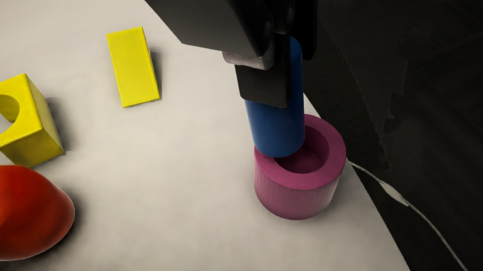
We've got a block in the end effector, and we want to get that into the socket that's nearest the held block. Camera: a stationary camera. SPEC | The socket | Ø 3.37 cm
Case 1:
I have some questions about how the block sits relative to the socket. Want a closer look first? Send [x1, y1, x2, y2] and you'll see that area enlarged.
[180, 80, 370, 270]
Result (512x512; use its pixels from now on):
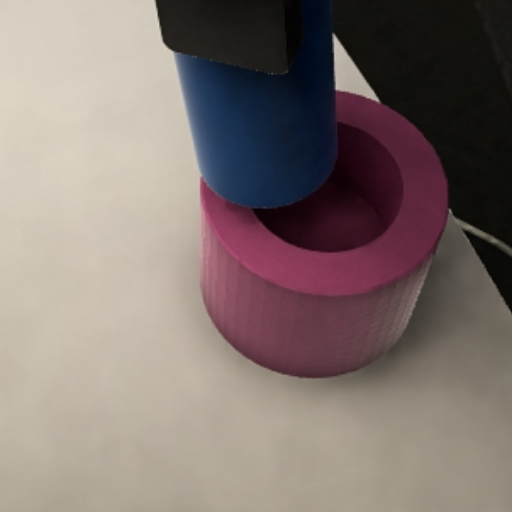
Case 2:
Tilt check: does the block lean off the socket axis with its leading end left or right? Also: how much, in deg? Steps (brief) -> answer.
Leading end at [266, 153]
20 mm back along its center line: [259, 89]
If it were straight, that would be at [272, 93]
The difference has a component of 14.1 px left
At about 5.2 px/mm, that's 14.1 / 5.2 = 2.7 mm
Its tail end leans asin(2.7 / 20) = 8° that way, so its leading end points right
Final answer: 8 degrees right
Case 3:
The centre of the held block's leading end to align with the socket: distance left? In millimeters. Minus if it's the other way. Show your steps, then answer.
Leading end at [266, 153], socket at [324, 183]
Gap along the axis ≈ 7.3 mm
Pushed straight in, it lands at [265, 173]
Its miss has a component of 60.0 px left
Scale that way ≈ 4.73 px/mm
Offset = 60.0 / 4.73 = 12.7 mm
Final answer: -12.7
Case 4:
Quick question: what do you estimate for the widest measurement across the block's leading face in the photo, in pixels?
141
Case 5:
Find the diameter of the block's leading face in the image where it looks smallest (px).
109
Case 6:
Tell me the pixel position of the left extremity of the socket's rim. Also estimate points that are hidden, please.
[245, 172]
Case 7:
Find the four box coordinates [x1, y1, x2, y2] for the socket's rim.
[245, 120, 403, 252]
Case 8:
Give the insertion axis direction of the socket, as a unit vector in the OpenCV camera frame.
[0.02, 0.58, 0.81]
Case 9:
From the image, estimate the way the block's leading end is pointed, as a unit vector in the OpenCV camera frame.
[0.15, 0.63, 0.77]
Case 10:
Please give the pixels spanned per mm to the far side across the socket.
3.9
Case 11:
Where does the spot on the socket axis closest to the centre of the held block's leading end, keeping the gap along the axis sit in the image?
[327, 163]
